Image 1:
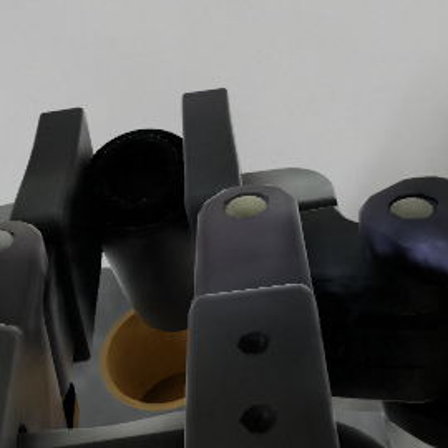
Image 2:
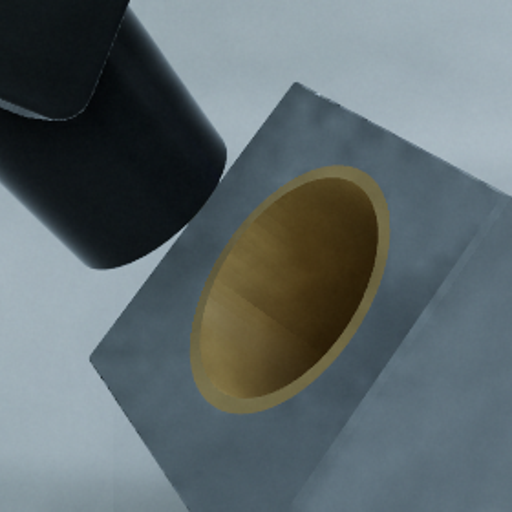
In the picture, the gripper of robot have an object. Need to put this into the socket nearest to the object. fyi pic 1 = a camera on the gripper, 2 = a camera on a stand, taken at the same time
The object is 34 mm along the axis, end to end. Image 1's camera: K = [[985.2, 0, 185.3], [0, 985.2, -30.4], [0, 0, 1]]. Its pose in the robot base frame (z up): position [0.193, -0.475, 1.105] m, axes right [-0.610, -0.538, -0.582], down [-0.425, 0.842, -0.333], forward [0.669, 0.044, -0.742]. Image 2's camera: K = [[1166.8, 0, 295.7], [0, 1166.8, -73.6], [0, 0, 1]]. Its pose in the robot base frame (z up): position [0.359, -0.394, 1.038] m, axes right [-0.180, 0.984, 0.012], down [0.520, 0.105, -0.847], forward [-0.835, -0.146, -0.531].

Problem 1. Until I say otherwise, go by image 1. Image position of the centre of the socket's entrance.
(165, 349)
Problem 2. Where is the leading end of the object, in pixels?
(176, 288)
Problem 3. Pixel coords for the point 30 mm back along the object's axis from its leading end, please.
(142, 183)
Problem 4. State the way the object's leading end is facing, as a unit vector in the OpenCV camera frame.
[0.17, 0.75, 0.64]
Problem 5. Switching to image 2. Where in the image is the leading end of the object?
(155, 201)
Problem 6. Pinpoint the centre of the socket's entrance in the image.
(285, 282)
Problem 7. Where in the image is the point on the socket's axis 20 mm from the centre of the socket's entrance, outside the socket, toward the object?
(133, 170)
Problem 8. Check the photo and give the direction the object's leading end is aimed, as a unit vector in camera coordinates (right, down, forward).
[0.55, 0.76, 0.35]
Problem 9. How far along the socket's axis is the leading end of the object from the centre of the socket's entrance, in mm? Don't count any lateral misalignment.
14.1 mm
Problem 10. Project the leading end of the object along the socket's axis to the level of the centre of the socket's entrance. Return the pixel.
(257, 275)
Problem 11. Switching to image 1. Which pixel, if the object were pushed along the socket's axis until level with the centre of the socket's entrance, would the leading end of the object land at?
(190, 343)
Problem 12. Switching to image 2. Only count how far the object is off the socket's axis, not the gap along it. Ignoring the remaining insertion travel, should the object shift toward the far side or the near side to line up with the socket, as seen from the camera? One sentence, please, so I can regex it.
It should shift toward the near side.
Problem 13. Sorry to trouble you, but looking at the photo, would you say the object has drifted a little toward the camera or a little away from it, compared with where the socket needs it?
away
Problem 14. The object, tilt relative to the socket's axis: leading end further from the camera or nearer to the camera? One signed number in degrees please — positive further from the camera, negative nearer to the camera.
-2
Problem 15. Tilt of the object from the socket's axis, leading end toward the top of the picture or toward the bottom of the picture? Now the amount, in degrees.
down, 11 deg
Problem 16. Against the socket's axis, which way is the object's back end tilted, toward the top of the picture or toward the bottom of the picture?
up
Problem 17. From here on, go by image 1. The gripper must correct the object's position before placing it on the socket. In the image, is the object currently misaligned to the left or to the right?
To the right
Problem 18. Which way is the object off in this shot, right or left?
It's off to the right.
